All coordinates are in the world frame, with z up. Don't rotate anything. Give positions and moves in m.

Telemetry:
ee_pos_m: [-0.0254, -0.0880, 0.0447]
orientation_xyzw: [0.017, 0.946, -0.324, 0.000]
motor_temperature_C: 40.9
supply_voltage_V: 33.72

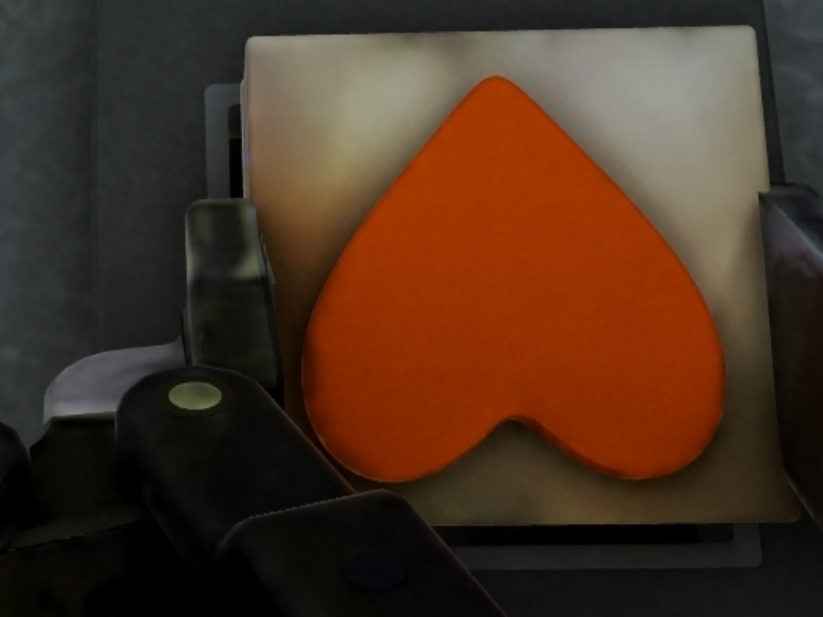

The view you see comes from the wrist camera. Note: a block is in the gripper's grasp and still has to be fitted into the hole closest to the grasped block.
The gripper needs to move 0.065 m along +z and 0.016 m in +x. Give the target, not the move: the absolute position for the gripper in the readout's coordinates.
[-0.0094, -0.0880, 0.1097]
